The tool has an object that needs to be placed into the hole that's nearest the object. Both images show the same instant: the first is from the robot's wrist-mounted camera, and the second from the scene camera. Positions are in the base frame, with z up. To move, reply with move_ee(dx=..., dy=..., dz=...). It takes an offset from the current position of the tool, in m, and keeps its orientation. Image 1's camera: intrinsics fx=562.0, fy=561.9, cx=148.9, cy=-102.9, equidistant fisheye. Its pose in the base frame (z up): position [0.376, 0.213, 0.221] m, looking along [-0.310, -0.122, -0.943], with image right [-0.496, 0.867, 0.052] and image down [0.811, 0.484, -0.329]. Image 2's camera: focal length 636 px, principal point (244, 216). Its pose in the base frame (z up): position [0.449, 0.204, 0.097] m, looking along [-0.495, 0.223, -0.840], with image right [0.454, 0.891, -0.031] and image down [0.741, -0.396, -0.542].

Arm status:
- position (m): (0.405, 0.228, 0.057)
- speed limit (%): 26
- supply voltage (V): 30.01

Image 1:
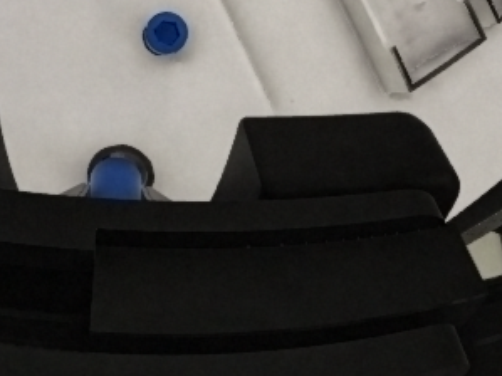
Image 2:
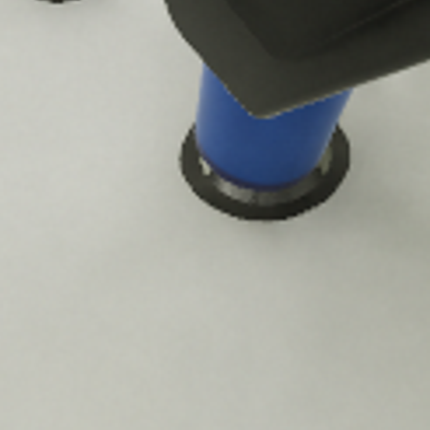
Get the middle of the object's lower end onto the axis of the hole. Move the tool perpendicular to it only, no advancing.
move_ee(dx=-0.001, dy=0.001, dz=0.000)
